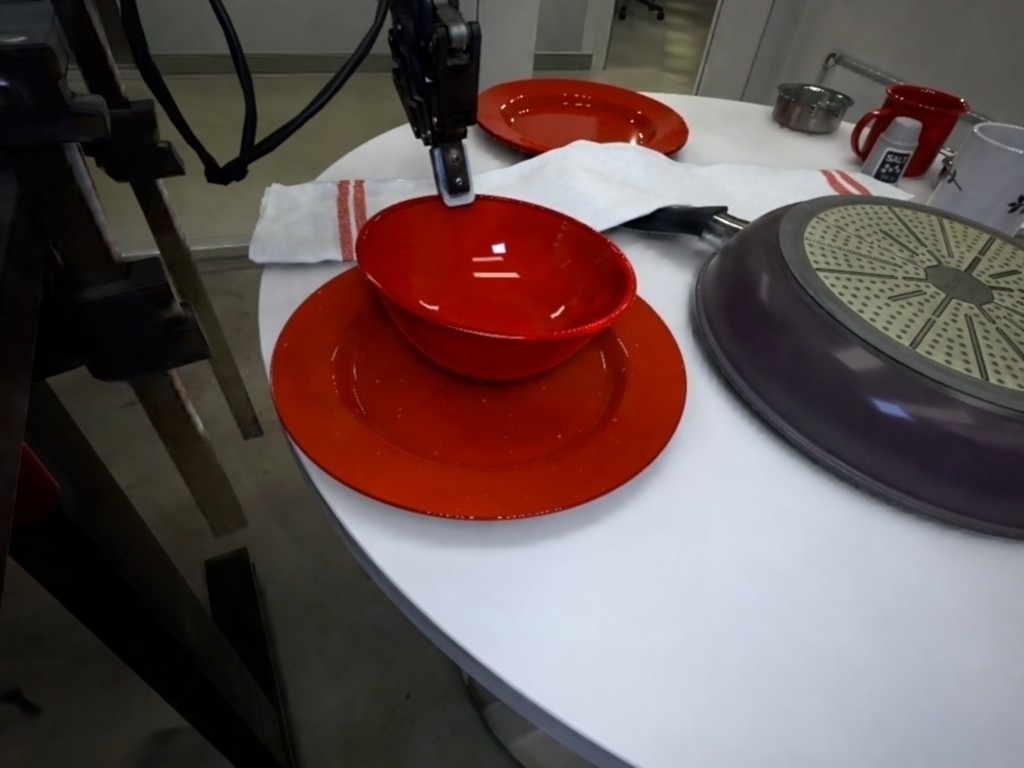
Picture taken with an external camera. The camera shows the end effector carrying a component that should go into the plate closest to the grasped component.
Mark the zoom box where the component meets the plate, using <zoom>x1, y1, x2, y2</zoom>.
<zoom>310, 110, 940, 740</zoom>
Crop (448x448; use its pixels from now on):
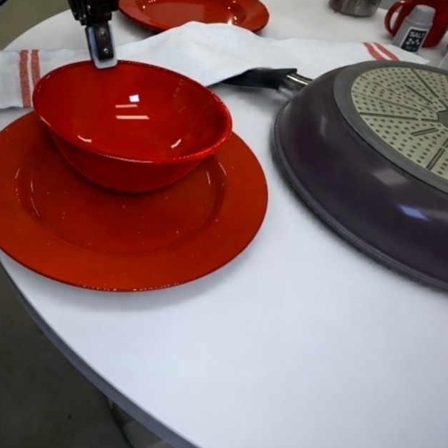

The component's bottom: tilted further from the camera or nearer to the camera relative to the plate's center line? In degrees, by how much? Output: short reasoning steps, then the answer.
Bottom at x=125, y=156
50 mm back along its center line: x=134, y=108
If it were straight, that would be at x=128, y=108
The difference has a component of 1.5 px further from the camera
At about 0.65 px/mm, that's 1.5 / 0.65 = 2.3 mm
Its top leans asin(2.3 / 50) = 3° that way, so its bottom points nearer to the camera
Answer: nearer, 3°

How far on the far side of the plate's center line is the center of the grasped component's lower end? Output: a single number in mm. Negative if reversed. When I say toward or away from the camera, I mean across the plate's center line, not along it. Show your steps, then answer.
Bottom at x=125, y=156, plate at x=122, y=167
Gap along the axis ≈ 4.9 mm
Pushed straight in, it lands at x=125, y=160
Its miss has a component of 6.8 px further from the camera
Scale that way ≈ 0.71 px/mm
Offset = 6.8 / 0.71 = 9.6 mm
Answer: 9.6

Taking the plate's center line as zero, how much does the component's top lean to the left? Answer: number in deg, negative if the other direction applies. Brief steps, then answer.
Bottom at x=125, y=156
50 mm back along its center line: x=134, y=108
If it were straight, that would be at x=128, y=108
The difference has a component of 5.1 px to the right
At about 1.22 px/mm, that's 5.1 / 1.22 = 4.2 mm
Its top leans asin(4.2 / 50) = 5° that way, so its bottom points to the left
Answer: -5
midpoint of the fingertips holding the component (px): x=105, y=66
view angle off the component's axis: 54°
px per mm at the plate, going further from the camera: 0.7
